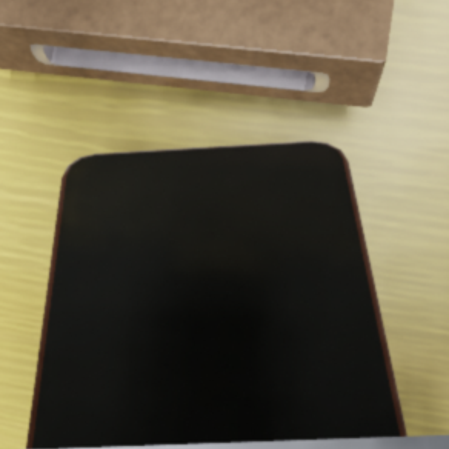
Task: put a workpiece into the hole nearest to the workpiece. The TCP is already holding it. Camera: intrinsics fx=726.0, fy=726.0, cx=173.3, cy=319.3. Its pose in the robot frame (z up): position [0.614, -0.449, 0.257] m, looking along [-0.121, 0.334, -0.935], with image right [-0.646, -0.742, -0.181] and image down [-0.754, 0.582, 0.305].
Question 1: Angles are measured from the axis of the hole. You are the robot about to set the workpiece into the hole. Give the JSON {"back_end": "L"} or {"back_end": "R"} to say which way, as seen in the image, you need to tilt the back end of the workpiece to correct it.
{"back_end": "L"}
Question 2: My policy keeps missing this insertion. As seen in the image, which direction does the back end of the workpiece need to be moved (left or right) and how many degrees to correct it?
Left, 7 degrees
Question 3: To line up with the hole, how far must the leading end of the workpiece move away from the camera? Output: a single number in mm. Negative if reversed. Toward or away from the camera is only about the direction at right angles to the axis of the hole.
1.0
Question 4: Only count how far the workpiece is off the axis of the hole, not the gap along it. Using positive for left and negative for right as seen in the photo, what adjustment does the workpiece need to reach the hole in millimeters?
+11.2 mm
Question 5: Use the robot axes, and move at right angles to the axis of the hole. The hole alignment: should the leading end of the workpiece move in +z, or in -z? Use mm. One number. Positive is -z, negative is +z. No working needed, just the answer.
-0.9
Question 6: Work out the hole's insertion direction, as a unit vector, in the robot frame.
[0.60, -0.63, -0.49]
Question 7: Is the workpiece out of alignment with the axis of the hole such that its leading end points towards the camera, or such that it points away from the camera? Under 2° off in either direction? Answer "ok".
away
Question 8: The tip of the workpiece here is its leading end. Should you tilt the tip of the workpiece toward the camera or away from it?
toward
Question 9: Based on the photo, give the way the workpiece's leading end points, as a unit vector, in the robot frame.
[0.53, -0.27, -0.80]
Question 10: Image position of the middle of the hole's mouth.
x=176, y=68
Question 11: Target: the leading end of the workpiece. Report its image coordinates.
x=203, y=156
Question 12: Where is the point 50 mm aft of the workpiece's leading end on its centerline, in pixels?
x=208, y=305
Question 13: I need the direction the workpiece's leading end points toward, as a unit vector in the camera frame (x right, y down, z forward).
[0.00, -0.80, 0.59]
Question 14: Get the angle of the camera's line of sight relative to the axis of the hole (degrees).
61°
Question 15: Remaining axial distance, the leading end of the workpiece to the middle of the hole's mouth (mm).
23.8 mm
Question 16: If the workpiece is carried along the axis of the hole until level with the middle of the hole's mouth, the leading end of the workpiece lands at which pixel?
x=217, y=74
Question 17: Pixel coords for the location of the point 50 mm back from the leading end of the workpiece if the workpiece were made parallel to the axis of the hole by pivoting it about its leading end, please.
x=170, y=339
